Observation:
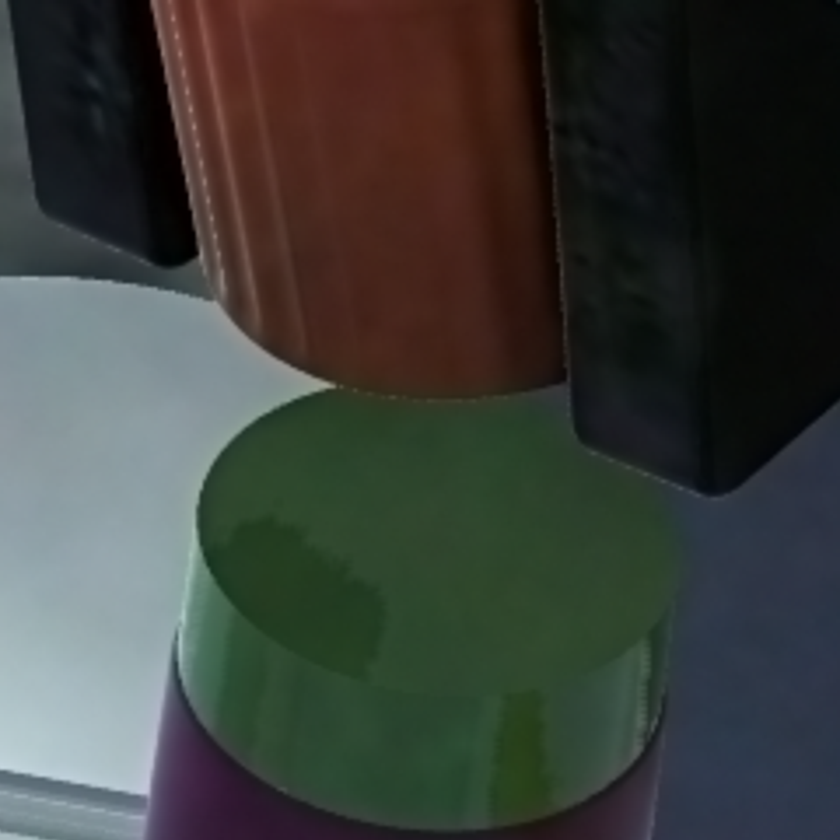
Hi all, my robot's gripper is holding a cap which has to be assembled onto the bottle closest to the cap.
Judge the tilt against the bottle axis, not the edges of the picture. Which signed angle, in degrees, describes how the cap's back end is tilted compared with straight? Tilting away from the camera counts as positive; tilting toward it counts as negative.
-3°
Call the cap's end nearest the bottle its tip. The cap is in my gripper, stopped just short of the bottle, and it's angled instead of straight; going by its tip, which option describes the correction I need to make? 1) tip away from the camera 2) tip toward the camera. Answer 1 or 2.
2
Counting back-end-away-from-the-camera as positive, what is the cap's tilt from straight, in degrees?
-3 degrees
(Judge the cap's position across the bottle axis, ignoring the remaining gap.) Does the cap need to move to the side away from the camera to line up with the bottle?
Yes
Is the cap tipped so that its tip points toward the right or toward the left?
Its tip points toward the right.
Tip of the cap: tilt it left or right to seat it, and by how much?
Left by 13°
